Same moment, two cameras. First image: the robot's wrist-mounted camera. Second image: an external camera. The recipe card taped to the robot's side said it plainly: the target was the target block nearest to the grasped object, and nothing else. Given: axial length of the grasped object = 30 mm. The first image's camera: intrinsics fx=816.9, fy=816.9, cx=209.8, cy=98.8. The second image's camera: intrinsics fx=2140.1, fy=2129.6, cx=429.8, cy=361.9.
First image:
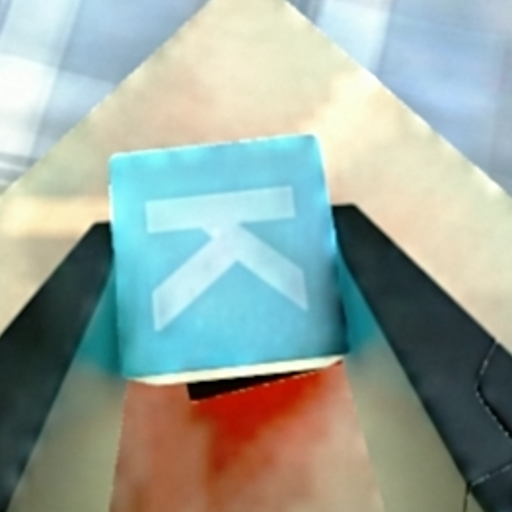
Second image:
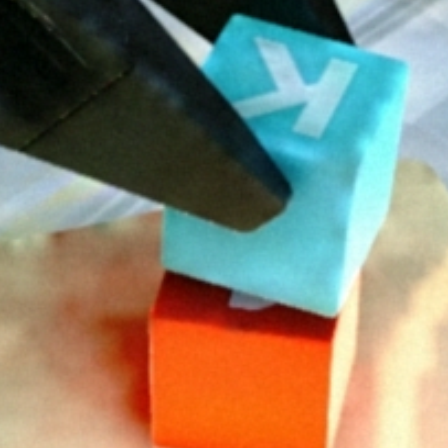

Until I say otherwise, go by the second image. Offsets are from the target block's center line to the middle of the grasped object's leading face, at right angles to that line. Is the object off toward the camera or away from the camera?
away from the camera
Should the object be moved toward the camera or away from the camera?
toward the camera
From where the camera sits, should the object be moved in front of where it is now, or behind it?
in front
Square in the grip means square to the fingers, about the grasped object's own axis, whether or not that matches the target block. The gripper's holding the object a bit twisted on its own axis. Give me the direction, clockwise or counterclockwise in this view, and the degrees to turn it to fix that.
Clockwise, 2°
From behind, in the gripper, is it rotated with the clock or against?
against
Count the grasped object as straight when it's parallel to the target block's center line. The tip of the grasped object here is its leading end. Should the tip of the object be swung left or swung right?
It should be swung right.
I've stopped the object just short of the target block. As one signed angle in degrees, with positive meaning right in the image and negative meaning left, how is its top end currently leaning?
3°
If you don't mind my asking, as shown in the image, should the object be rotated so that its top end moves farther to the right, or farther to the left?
Its top end should move 3° farther to the left.
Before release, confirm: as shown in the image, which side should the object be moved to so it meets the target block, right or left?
Left
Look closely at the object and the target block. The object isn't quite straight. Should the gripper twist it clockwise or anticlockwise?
anticlockwise
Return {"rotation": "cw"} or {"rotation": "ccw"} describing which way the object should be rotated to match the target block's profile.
{"rotation": "ccw"}
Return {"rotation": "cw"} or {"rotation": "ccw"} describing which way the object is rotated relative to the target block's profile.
{"rotation": "cw"}
